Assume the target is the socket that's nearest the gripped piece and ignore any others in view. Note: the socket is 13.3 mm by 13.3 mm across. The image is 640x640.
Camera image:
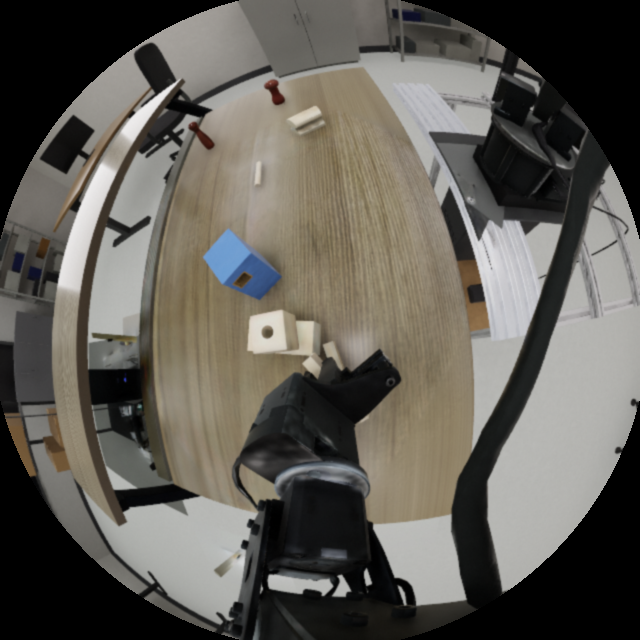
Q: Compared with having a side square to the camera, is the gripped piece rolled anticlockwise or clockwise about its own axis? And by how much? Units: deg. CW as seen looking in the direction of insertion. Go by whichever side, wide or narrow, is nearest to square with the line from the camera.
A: Can't tell exactly from this view: probably between 13.0° anticlockwise and 50.0° anticlockwise. I'd look again from closer, or from another side.
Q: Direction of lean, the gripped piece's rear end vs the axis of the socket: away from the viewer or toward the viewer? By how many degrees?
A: Away, 11.9°
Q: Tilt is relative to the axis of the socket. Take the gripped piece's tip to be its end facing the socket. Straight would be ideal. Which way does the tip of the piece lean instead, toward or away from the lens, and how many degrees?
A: Toward the lens, 11.9°
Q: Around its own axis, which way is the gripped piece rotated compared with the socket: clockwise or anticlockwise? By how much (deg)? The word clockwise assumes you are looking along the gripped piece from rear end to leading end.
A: Can't tell exactly from this view: probably between 6.0° clockwise and 31.0° anticlockwise. A closer look or another angle would help.
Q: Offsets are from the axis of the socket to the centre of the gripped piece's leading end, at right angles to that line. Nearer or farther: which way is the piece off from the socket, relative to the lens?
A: Farther
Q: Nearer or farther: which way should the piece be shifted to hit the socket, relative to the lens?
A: Nearer
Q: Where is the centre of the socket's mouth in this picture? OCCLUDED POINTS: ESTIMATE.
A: (242, 280)
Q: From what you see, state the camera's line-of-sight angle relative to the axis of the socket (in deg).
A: 55.5°
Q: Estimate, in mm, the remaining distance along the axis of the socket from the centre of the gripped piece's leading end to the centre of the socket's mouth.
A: 88.6 mm
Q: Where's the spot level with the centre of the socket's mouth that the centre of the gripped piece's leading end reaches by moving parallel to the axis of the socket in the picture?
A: (245, 283)
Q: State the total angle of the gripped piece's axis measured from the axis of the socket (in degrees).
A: 11.9°
